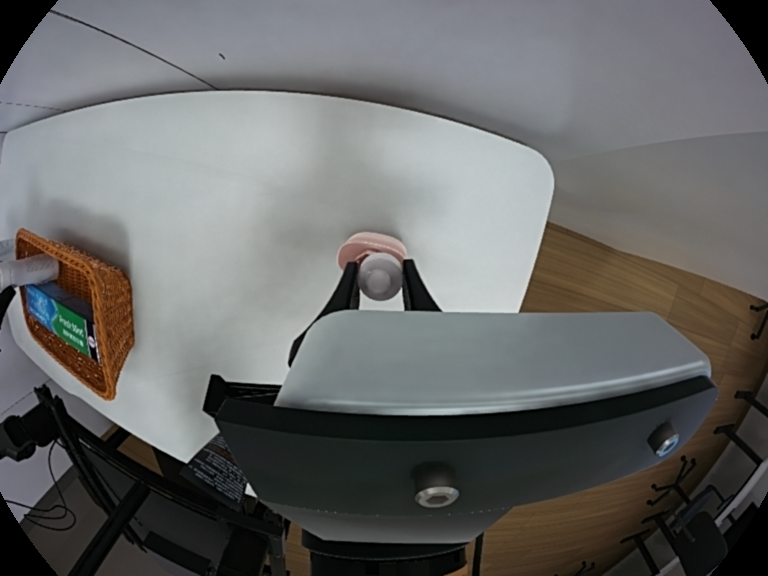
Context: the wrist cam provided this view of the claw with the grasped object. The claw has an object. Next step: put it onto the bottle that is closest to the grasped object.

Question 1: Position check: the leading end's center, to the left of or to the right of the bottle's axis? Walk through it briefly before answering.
Leading end at x=381, y=272, bottle at x=368, y=269
Gap along the axis ≈ 2.7 mm
Pushed straight on, it lands at x=381, y=271
Its miss has a component of 12.6 px right
Scale that way ≈ 1.65 px/mm
Offset = 12.6 / 1.65 = 7.6 mm
Final answer: right
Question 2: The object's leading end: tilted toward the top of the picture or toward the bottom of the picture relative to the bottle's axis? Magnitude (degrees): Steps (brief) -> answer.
Leading end at x=381, y=272
10 mm back along its center line: x=380, y=278
If it were straight, that would be at x=380, y=276
The difference has a component of 1.7 px toward the bottom of the picture
At about 1.73 px/mm, that's 1.7 / 1.73 = 1.0 mm
Its tail end leans asin(1.0 / 10) = 6° that way, so its leading end points toward the top of the picture
Final answer: 6° up
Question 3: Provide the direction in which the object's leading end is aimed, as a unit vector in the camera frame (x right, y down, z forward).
[0.03, -0.36, 0.93]
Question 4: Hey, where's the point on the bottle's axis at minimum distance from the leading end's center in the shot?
x=368, y=270
